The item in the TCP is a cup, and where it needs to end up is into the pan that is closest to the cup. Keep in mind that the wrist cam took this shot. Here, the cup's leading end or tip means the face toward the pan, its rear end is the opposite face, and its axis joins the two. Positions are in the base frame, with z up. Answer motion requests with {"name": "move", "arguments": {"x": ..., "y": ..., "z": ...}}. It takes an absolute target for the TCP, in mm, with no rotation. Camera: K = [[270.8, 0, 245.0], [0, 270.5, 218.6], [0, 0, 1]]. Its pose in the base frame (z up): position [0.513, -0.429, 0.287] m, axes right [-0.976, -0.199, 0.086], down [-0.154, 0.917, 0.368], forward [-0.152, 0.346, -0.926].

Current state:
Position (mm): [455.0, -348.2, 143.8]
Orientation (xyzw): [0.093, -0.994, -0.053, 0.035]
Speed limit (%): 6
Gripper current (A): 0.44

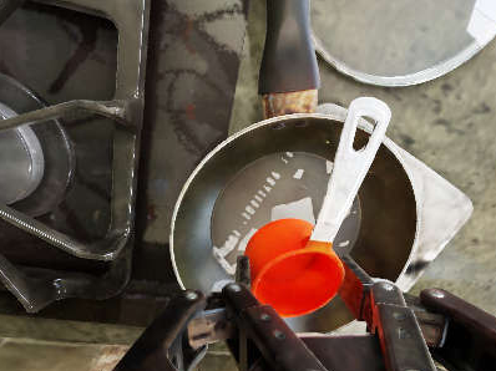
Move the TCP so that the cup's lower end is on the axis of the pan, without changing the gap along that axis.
{"name": "move", "arguments": {"x": 431.0, "y": -335.2, "z": 143.8}}
